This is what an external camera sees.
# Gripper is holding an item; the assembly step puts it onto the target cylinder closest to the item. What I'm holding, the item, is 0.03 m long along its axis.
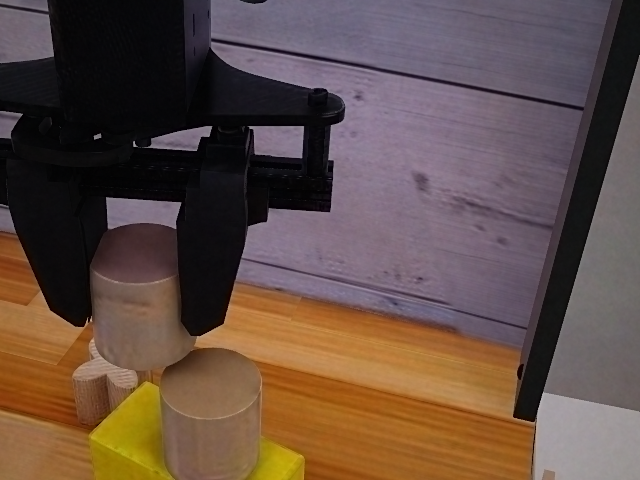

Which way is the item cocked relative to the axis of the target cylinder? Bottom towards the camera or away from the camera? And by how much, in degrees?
Towards, 1°

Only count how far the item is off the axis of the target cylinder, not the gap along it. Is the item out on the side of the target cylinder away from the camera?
Yes

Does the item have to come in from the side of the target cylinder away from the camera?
Yes

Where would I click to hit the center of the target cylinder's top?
[210, 380]

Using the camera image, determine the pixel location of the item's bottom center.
[146, 337]

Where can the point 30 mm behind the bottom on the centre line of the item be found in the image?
[141, 252]

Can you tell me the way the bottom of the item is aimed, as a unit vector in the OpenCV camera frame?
[-0.06, 0.82, 0.56]

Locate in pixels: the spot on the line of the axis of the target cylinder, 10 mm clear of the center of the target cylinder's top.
[210, 354]

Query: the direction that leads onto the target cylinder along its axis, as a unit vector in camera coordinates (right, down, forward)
[-0.06, 0.82, 0.57]

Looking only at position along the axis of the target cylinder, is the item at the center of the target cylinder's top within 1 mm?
No

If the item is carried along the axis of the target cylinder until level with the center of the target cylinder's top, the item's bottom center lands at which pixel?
[146, 345]

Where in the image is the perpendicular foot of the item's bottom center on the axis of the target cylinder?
[210, 372]
